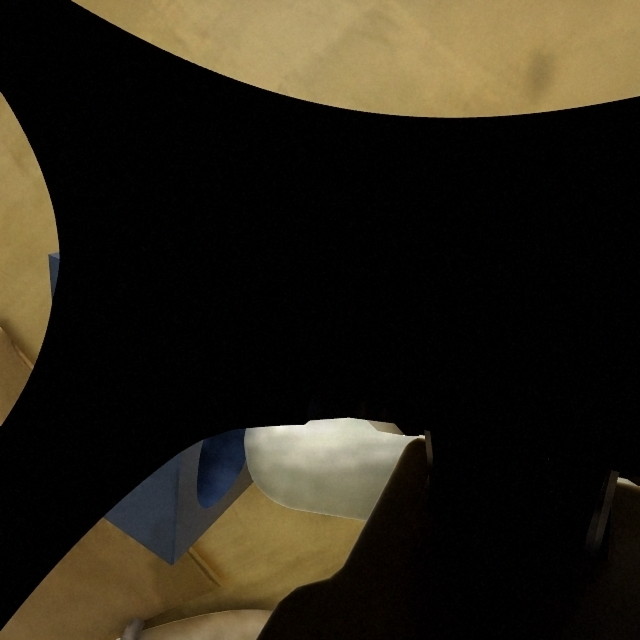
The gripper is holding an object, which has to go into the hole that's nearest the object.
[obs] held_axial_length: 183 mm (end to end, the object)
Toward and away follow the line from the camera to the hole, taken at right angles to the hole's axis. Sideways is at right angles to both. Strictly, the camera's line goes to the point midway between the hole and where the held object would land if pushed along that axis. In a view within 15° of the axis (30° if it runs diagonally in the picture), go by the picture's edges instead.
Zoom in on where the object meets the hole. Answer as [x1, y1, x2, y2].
[100, 310, 410, 620]
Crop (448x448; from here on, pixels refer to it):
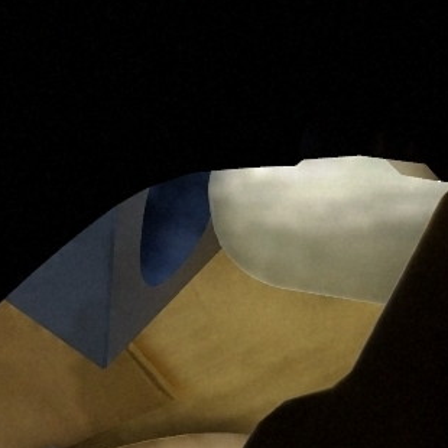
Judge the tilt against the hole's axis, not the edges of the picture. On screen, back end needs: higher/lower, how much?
Lower, 18°
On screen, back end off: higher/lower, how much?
Higher, 18°
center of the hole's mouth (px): [184, 199]
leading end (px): [213, 193]
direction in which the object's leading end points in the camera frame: [-0.96, -0.03, 0.27]
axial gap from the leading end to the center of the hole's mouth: 5 mm
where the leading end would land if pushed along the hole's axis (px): [192, 182]
